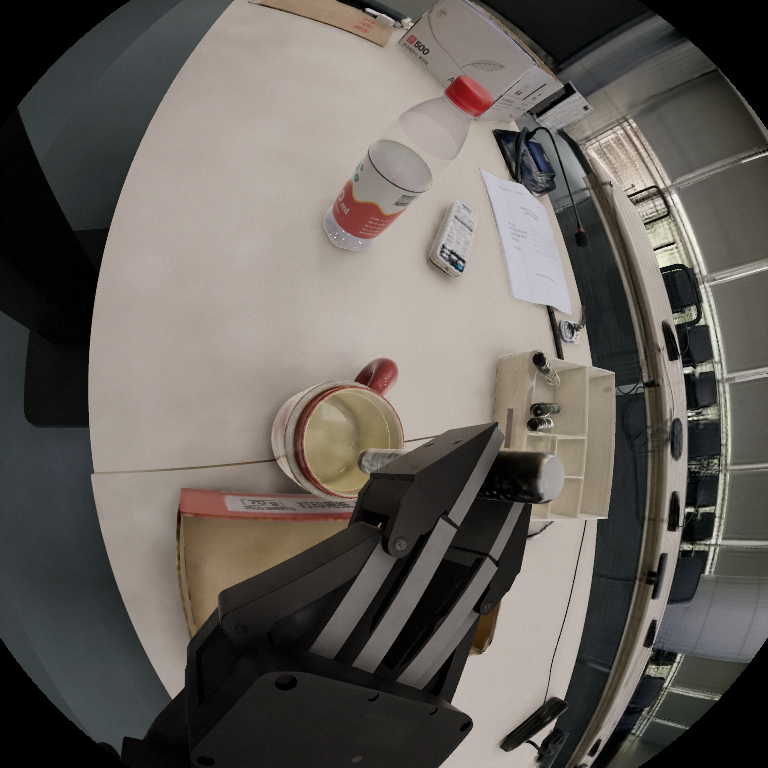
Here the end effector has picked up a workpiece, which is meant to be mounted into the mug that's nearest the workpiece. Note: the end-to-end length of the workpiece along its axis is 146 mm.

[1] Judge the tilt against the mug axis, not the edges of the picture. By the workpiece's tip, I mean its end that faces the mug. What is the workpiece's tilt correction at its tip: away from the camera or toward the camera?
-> The tip needs 3.1° toward the camera.

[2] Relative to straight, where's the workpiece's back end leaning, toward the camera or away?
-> It's leaning toward the camera.

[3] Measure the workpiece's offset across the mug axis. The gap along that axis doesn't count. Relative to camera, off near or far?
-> Far

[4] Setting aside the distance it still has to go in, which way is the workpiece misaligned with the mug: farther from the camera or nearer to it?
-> Farther

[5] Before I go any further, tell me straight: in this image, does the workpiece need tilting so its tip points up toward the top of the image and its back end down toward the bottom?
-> Yes

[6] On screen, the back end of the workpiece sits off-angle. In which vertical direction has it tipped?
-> Up

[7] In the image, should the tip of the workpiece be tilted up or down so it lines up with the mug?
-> up

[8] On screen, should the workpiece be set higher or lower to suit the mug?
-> higher
